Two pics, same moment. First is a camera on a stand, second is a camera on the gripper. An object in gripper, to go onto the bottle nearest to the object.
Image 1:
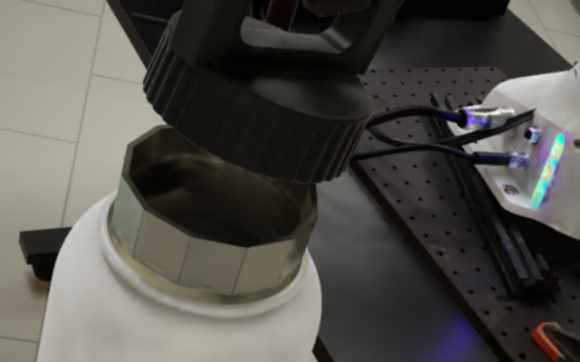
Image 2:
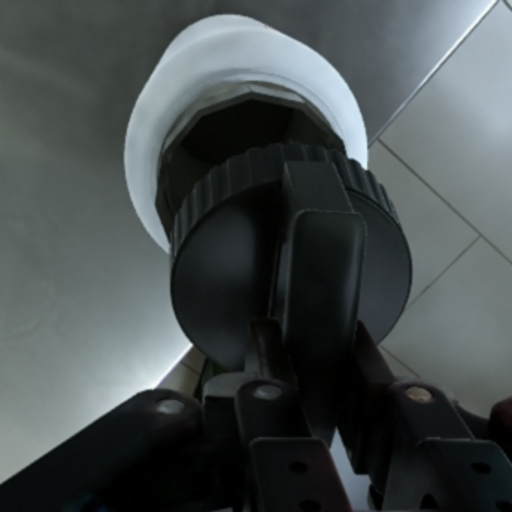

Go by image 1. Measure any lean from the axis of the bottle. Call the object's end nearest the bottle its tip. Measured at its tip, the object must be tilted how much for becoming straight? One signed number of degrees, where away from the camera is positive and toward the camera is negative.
+9°

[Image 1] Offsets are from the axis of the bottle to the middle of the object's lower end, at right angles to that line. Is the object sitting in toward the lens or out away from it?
out

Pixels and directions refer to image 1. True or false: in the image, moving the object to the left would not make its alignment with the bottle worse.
True

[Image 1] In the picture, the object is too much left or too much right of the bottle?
Too much right

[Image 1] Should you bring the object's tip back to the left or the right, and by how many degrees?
The right, 7°

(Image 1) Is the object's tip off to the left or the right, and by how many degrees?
The left, 7°
